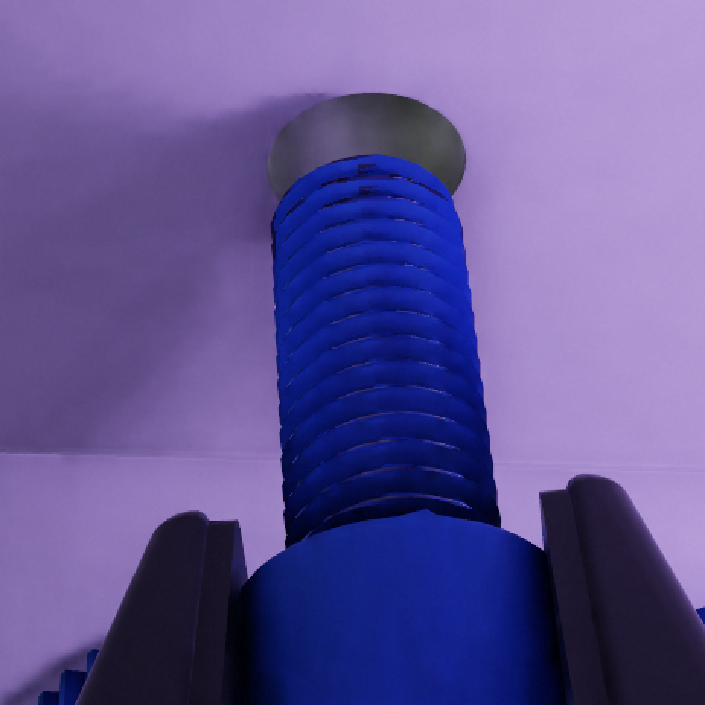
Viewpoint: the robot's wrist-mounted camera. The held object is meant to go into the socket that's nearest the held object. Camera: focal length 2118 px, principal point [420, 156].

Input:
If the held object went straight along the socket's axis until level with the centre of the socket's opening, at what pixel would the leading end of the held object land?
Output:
[359, 138]

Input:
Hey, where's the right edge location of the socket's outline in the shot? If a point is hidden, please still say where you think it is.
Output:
[464, 159]

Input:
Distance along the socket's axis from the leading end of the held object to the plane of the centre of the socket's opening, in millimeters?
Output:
5 mm

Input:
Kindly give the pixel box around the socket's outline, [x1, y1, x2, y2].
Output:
[268, 96, 464, 234]

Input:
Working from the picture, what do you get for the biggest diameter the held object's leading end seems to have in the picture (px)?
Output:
191 px

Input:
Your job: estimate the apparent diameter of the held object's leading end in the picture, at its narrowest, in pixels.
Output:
132 px

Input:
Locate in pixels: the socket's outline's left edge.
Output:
[269, 176]

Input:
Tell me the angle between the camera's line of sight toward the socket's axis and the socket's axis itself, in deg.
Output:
45.1°

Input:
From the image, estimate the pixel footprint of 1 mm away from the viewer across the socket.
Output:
15.3

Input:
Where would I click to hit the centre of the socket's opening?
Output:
[366, 167]

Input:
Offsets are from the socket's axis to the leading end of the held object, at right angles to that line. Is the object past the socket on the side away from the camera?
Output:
No

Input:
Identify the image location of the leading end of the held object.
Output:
[366, 223]
